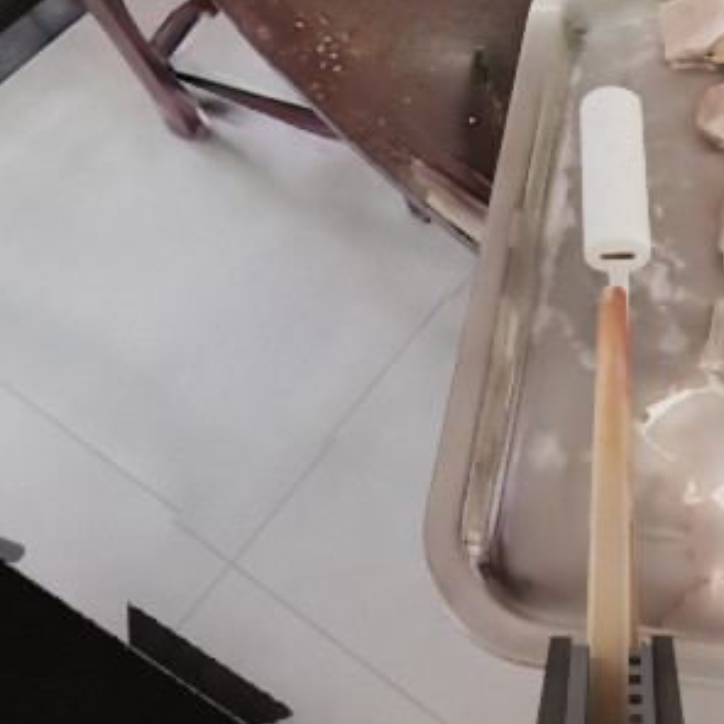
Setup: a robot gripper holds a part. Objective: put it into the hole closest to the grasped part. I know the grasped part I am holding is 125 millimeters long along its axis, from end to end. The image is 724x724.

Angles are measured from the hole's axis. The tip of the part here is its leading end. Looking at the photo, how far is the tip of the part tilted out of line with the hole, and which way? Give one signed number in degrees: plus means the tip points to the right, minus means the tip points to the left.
2°
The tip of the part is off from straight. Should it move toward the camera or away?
toward
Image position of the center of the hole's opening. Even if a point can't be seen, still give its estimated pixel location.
[617, 256]
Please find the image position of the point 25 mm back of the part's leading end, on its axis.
[612, 359]
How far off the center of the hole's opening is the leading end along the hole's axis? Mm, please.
7.4 mm
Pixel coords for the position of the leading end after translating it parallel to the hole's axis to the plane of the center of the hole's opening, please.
[611, 263]
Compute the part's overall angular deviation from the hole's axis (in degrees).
20
